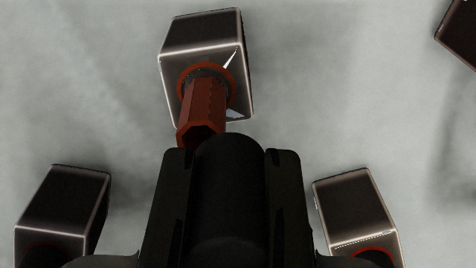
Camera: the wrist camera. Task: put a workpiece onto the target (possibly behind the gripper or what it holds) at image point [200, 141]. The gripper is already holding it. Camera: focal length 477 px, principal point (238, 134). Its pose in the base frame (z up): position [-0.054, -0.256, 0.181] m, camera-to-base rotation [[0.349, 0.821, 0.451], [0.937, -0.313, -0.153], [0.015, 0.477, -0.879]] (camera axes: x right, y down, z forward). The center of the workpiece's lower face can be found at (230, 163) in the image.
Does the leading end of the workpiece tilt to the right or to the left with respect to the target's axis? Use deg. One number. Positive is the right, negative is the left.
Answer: 0

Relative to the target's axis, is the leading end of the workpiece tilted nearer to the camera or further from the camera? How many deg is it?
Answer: 1 degree nearer

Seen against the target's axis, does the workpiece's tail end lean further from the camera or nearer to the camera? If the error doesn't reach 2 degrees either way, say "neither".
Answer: neither

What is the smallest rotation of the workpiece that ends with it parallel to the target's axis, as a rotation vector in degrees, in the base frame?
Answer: [-1, -1, 0]

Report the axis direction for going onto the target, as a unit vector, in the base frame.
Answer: [0.00, 0.00, -1.00]

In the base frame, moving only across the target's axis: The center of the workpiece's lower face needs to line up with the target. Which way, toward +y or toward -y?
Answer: -y

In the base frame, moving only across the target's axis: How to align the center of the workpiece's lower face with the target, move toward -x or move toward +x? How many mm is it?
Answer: 2.6 mm -x

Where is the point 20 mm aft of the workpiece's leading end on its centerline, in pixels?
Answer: (229, 219)

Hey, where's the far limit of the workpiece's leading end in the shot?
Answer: (227, 193)

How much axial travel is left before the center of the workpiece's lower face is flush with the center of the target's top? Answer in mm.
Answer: 10.1 mm

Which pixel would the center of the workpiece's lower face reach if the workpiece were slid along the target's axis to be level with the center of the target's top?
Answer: (230, 141)
